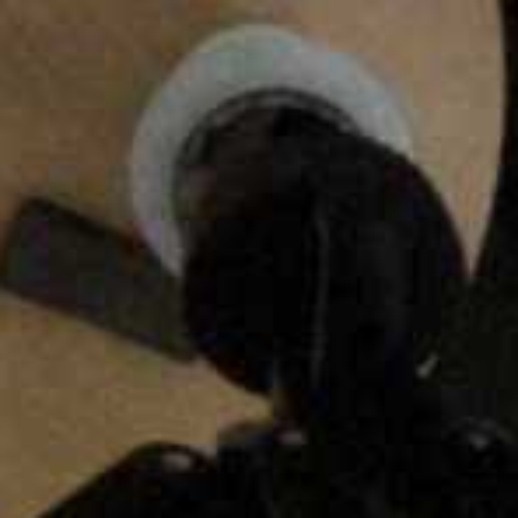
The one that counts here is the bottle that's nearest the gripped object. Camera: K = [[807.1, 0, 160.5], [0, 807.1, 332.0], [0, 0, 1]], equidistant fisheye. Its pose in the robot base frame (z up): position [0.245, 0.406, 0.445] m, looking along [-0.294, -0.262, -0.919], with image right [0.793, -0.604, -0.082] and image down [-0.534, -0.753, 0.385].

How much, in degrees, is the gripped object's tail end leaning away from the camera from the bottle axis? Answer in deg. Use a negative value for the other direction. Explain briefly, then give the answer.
If it were straight, the gripped object would be seen about 18° from end-on
It's seen about 35° from end-on
Its tail end leans 35 - 18 = 17° farther from the camera, so its leading end points closer to the camera
Final answer: 17

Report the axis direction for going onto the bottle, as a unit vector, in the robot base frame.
[0.00, 0.00, -1.00]

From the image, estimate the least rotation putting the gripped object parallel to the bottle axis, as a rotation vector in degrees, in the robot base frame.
[-15, 9, 0]

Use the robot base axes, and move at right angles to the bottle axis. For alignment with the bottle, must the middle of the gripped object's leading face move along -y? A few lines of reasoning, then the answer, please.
Move right ≈ -5.7 mm, along [0.95, -0.31, 0.00]
Move farther from the camera ≈ -9.3 mm, along [-0.31, -0.95, 0.00]
y: -5.7 × -0.31 + -9.3 × -0.95 = 10.6 mm
Final answer: no

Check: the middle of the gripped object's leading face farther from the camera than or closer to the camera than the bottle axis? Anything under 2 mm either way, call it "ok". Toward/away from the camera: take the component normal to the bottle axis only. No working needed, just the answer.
farther

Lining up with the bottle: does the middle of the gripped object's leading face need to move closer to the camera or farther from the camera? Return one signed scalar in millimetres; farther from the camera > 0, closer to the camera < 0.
-9.3

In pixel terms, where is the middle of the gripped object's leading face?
(316, 250)

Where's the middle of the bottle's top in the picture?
(280, 205)

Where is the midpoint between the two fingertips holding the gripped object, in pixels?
(335, 391)

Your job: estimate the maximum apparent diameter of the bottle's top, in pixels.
210 px

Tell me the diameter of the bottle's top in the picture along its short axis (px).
202 px

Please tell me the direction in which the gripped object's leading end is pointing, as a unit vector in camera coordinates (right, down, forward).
[0.04, -0.64, 0.76]

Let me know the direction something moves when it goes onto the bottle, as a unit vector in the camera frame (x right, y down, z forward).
[0.08, -0.39, 0.92]

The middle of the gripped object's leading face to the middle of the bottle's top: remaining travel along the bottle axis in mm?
Hard to tell when looking along the axis: roughly 6 to 29 mm. A look from the side would settle it.

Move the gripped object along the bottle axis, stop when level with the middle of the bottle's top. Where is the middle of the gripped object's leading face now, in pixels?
(310, 231)

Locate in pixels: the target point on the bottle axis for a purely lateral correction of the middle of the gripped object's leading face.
(285, 223)

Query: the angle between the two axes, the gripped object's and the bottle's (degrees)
18°
